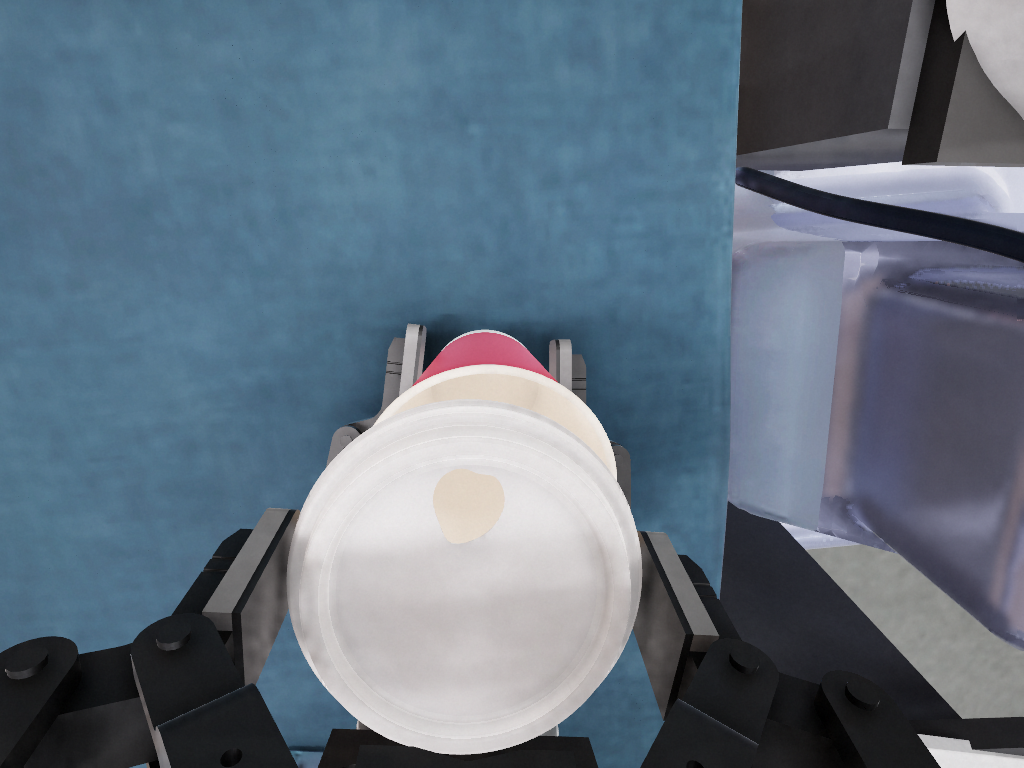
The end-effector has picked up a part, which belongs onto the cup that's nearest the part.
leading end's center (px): (468, 571)
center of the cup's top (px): (488, 491)
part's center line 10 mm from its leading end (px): (468, 590)
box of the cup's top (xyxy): [356, 366, 618, 601]
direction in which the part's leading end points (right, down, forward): [-0.08, -0.09, 0.99]
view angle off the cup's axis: 28°
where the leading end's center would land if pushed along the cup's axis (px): (471, 492)
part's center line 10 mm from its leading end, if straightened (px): (467, 599)

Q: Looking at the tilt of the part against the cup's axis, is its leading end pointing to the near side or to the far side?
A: far side

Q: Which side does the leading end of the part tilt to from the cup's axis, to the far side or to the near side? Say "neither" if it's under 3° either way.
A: far side

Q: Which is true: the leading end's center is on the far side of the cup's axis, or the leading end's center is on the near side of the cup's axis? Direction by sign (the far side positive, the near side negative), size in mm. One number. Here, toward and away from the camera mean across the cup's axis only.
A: 0

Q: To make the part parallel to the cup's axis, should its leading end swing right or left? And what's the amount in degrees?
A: right, 1°
